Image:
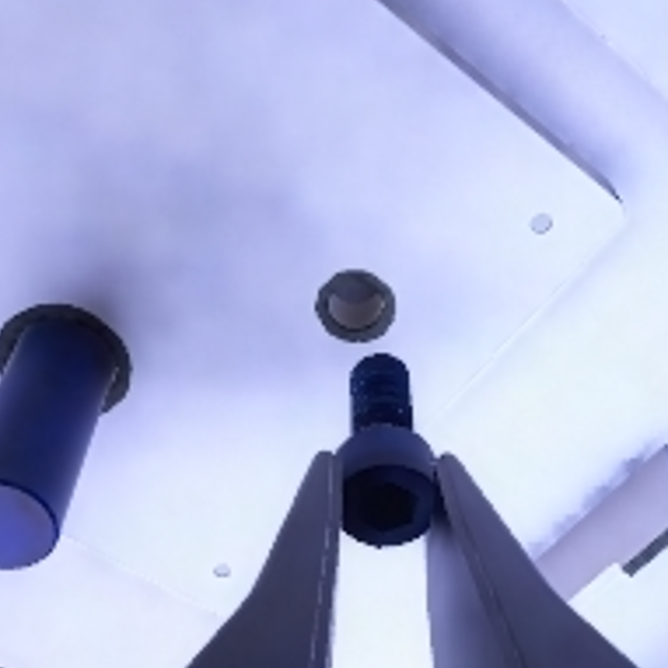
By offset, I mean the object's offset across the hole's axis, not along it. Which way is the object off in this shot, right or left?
It's off to the right.
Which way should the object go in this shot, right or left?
It should go left.
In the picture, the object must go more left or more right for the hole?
More left
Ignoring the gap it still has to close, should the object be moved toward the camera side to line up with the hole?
No
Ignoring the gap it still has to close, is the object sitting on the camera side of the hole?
Yes
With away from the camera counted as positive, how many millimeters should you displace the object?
5.8 mm
